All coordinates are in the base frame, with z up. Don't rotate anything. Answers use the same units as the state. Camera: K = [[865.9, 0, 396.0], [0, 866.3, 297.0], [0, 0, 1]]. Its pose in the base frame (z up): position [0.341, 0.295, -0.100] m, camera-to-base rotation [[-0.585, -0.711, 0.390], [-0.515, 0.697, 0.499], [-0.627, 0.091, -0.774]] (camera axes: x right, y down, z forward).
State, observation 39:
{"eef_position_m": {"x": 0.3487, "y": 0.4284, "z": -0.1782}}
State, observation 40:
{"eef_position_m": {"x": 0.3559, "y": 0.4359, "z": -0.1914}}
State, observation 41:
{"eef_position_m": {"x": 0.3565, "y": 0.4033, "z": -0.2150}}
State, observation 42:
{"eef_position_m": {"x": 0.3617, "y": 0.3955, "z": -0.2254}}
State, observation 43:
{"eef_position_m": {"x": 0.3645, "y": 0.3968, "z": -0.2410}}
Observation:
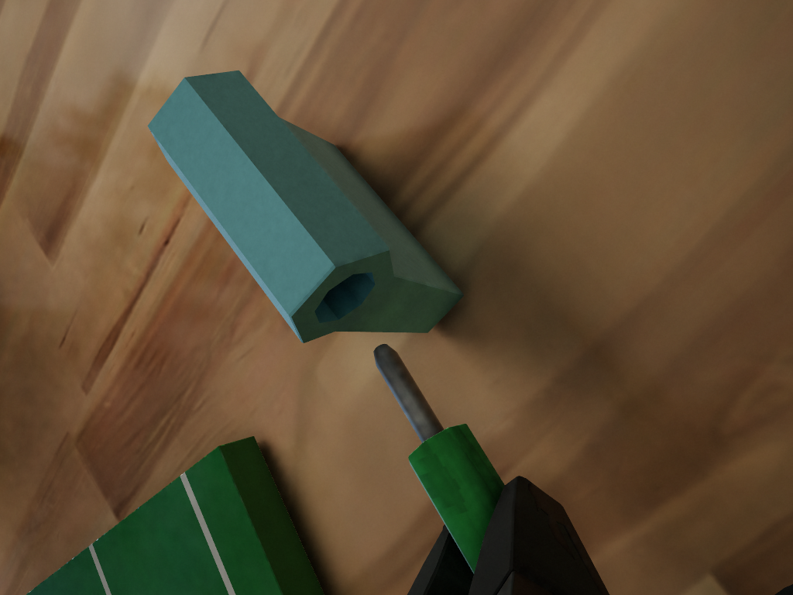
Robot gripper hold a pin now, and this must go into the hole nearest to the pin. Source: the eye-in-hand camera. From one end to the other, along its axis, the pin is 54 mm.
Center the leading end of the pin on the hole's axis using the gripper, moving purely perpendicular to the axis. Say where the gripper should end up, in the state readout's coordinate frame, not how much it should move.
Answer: {"x": 0.3645, "y": 0.3904, "z": -0.2335}
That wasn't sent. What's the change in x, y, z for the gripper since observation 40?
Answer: {"x": 0.0086, "y": -0.0391, "z": -0.0496}
